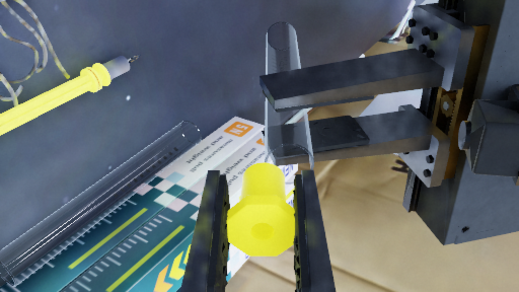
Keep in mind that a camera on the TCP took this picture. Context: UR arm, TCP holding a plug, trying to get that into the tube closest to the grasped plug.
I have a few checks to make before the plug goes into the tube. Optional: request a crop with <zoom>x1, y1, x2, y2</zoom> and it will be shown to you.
<zoom>170, 120, 330, 280</zoom>
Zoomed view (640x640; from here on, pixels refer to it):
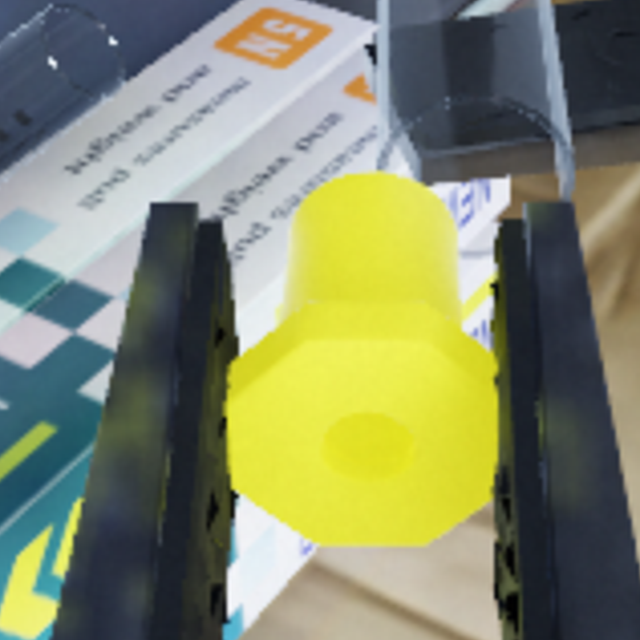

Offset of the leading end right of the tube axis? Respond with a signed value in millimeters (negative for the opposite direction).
-9.8

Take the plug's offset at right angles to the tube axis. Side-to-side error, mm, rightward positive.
-9.8 mm

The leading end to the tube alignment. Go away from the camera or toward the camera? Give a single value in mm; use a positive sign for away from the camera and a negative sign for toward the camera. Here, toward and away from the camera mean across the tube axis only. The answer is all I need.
-4.1

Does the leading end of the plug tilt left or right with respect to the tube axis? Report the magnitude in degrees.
right, 0.4°
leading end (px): (373, 237)
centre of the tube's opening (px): (475, 180)
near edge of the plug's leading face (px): (370, 168)
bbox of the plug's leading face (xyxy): [289, 169, 457, 302]
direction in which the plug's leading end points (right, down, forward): [0.02, -0.55, 0.83]
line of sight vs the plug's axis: 37.6°
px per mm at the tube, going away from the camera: 8.7
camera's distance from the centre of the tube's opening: 18.2 cm
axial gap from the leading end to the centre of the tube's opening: 3.3 mm
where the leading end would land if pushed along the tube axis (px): (373, 217)
